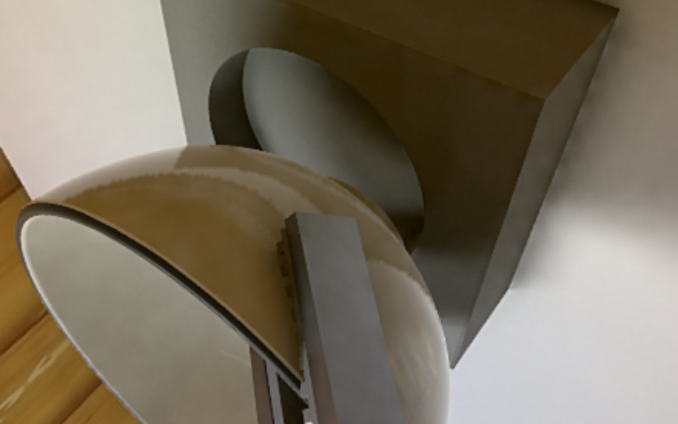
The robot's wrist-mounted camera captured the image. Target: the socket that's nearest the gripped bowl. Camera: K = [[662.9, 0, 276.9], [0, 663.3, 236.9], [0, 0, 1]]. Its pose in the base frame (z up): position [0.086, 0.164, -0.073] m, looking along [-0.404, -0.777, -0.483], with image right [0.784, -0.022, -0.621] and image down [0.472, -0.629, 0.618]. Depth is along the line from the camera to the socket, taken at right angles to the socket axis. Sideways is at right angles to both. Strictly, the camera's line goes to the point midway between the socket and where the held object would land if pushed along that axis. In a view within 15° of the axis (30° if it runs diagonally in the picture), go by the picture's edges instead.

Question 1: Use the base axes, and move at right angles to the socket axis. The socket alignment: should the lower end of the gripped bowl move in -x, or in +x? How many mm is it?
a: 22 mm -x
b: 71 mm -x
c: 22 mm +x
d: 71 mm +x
a

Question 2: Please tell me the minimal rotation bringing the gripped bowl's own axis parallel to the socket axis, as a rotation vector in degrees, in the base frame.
[0, 0, 0]

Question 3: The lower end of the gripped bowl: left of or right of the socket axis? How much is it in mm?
right, 21 mm

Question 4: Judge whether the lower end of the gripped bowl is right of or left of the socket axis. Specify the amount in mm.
right, 21 mm

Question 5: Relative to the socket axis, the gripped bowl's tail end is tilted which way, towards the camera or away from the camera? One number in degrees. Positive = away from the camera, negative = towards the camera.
-0.3

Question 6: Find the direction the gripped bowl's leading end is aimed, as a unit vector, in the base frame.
[-0.01, 0.00, -1.00]

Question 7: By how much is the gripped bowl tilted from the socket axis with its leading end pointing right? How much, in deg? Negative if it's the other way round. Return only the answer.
-0.3

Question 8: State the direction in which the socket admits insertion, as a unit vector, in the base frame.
[0.00, 0.00, -1.00]

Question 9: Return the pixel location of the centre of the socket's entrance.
[307, 169]

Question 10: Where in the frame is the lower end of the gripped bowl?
[344, 233]

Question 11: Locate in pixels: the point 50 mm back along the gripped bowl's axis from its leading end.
[227, 361]

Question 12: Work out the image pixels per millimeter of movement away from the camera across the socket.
1.9

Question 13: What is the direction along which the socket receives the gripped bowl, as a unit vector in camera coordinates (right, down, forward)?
[0.62, -0.62, 0.48]

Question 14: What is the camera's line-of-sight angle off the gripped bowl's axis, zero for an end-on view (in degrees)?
56.6 deg

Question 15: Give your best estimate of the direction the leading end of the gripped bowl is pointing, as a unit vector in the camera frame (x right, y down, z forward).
[0.62, -0.62, 0.49]

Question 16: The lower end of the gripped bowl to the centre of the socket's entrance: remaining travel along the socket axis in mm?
12 mm

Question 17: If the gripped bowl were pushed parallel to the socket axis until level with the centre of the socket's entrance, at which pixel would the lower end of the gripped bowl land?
[368, 207]
